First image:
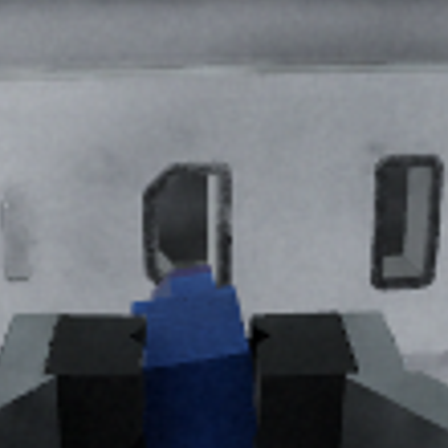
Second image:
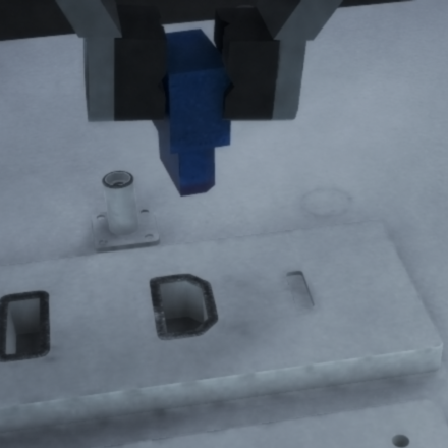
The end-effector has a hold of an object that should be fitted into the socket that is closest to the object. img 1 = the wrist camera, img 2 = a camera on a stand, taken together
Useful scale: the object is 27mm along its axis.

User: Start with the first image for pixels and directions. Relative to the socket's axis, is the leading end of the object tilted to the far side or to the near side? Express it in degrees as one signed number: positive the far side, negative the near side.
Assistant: -1.4
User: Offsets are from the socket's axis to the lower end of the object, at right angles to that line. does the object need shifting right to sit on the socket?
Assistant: yes
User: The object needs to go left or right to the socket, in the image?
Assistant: Right
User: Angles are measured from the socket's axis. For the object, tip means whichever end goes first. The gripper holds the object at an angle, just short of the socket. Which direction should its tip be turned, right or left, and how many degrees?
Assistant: Left, 2.2 degrees
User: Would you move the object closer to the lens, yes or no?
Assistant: Yes
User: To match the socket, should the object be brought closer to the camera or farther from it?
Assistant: Closer
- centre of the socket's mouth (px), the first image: [187, 232]
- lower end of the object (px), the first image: [189, 330]
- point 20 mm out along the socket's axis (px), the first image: [203, 276]
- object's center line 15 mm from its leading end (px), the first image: [200, 386]
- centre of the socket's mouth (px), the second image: [183, 304]
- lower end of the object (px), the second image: [188, 174]
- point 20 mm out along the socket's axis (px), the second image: [177, 234]
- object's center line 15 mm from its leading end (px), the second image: [185, 109]
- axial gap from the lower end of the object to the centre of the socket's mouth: 33.6 mm
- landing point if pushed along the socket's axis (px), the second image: [197, 296]
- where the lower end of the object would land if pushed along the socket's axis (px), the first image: [165, 245]
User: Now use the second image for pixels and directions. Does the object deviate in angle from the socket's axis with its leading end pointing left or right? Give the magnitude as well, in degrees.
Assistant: 1.5 degrees left
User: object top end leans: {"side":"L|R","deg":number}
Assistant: {"side":"R","deg":1.5}
